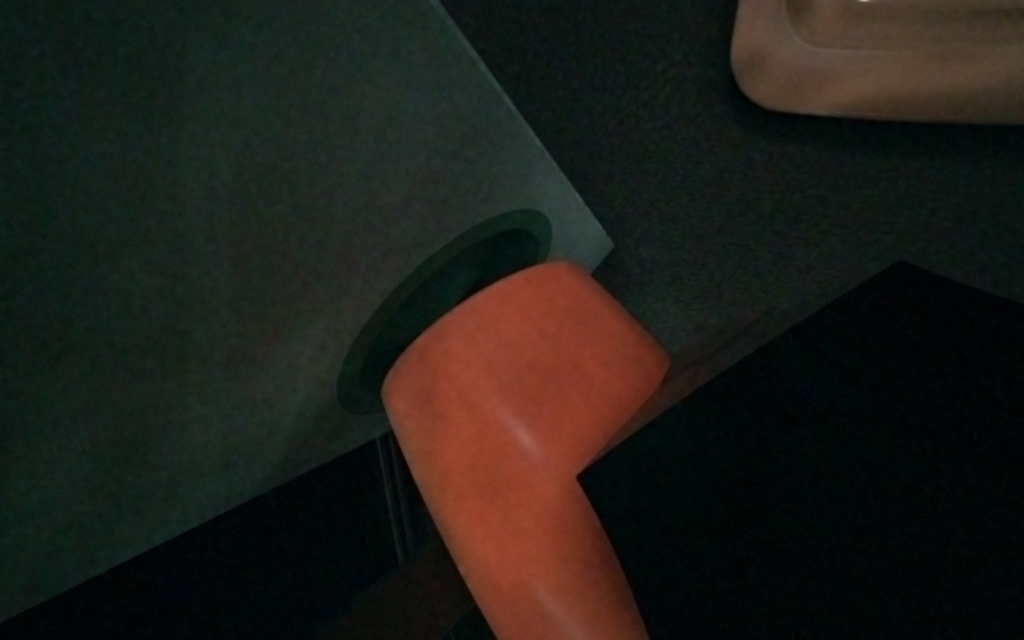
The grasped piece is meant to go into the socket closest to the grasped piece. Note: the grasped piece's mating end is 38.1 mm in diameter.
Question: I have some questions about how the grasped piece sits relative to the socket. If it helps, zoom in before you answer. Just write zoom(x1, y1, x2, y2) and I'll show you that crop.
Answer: zoom(160, 0, 720, 560)
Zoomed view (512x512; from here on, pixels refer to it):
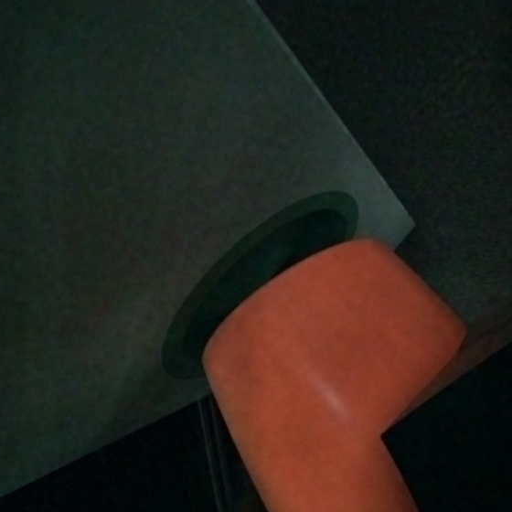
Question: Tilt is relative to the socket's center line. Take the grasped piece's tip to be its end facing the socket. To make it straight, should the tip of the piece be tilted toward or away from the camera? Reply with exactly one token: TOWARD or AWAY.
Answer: TOWARD
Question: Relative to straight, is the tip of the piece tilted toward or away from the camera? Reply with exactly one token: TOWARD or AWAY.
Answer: AWAY
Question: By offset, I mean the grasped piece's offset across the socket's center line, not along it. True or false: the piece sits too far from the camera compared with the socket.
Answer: False
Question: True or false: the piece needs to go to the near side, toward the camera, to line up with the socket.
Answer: False
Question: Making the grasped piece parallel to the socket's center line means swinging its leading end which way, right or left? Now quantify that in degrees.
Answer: 10° left
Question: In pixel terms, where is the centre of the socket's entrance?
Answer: (275, 293)
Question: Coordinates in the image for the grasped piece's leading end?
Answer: (301, 310)
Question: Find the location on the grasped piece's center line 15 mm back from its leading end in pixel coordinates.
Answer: (351, 384)
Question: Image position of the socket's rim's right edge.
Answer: (347, 225)
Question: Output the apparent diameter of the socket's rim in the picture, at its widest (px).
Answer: 214
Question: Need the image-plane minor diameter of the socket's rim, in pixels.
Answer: 77
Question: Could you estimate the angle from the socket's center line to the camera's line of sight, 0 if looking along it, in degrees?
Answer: 70
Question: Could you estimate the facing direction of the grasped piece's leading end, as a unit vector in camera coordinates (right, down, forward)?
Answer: [-0.56, -0.77, 0.31]
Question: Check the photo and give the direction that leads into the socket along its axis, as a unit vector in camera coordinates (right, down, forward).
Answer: [-0.70, -0.67, 0.25]
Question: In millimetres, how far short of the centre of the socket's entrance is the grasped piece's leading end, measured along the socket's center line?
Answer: 8.2 mm
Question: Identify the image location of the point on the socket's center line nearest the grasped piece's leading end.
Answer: (303, 322)
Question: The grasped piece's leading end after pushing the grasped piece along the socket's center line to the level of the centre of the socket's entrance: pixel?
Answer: (270, 279)
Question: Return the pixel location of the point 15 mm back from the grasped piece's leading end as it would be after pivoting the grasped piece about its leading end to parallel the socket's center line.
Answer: (363, 373)
